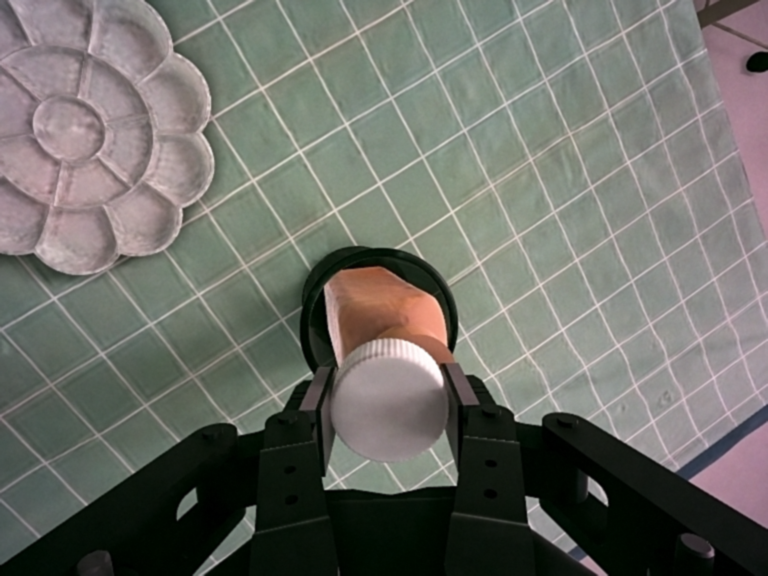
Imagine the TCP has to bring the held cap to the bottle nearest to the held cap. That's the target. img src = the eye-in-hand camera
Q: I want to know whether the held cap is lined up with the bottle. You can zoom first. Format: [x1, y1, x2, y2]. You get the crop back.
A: [260, 240, 520, 500]
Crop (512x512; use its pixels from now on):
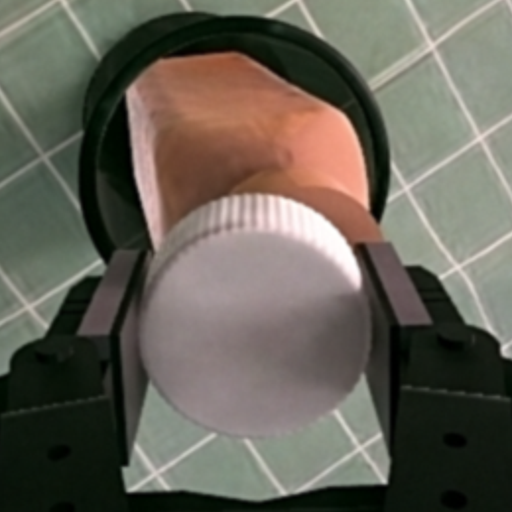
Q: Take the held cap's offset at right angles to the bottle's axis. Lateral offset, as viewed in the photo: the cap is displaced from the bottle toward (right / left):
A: Left
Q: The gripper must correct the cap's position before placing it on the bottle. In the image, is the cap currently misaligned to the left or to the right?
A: To the left
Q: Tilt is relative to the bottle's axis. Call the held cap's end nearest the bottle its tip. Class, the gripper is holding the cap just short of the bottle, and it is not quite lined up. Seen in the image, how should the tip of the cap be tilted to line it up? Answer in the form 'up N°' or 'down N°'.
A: down 2.1°
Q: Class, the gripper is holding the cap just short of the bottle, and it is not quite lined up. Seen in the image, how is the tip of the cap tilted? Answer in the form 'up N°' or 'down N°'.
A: up 2.1°
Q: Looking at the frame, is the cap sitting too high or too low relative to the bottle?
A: Too low
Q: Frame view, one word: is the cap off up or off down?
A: down
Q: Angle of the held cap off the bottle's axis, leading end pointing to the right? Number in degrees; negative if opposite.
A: 11.9
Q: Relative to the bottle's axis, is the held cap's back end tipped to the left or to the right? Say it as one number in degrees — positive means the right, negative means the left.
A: -11.9
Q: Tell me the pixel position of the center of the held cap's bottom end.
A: [253, 295]
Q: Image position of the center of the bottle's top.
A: [305, 270]
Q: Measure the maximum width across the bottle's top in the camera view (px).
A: 175
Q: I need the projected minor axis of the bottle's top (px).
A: 158
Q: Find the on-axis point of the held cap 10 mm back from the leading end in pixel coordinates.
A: [254, 321]
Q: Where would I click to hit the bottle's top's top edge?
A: [306, 185]
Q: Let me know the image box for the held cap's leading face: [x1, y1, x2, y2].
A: [145, 192, 362, 393]
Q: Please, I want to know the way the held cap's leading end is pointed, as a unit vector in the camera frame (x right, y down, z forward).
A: [0.00, -0.20, 0.98]
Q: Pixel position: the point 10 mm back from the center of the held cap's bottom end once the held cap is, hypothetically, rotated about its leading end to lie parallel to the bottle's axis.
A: [266, 318]
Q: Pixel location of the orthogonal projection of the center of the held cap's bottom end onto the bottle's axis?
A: [313, 281]
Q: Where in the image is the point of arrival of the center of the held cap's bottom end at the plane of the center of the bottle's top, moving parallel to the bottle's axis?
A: [247, 283]
